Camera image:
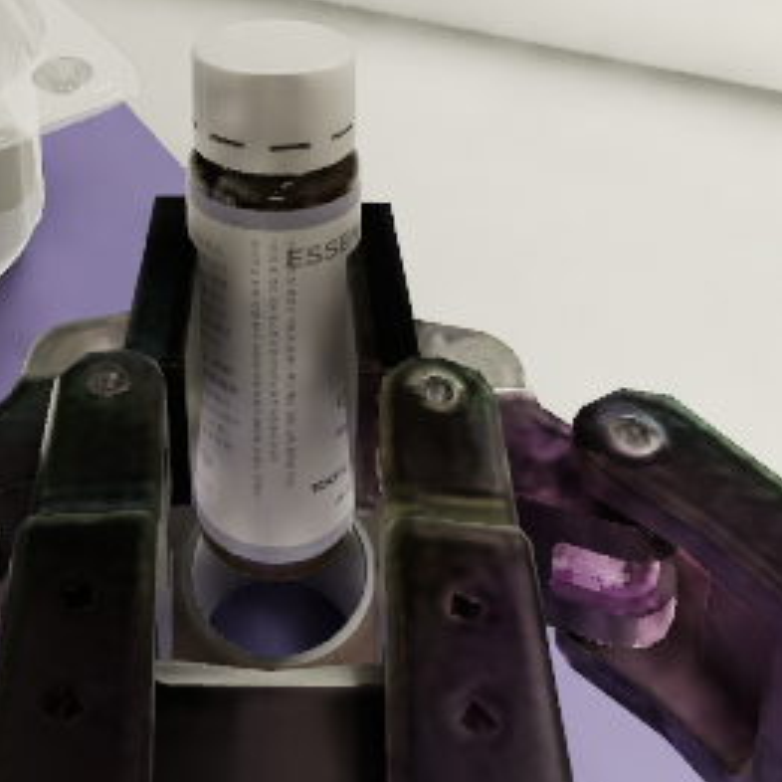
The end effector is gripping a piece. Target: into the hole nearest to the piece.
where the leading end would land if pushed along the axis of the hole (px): (275, 555)
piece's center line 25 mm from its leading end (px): (274, 381)

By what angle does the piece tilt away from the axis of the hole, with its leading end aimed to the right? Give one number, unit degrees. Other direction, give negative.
-1
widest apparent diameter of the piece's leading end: 154 px
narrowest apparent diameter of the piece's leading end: 119 px
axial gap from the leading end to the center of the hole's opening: 8.1 mm

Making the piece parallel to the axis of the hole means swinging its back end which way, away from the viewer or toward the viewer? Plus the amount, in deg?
11° toward

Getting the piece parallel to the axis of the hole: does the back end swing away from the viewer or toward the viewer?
toward
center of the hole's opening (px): (279, 565)
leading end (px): (274, 521)

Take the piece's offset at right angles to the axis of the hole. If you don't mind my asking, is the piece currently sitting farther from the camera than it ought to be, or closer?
farther

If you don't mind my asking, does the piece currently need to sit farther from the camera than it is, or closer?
closer
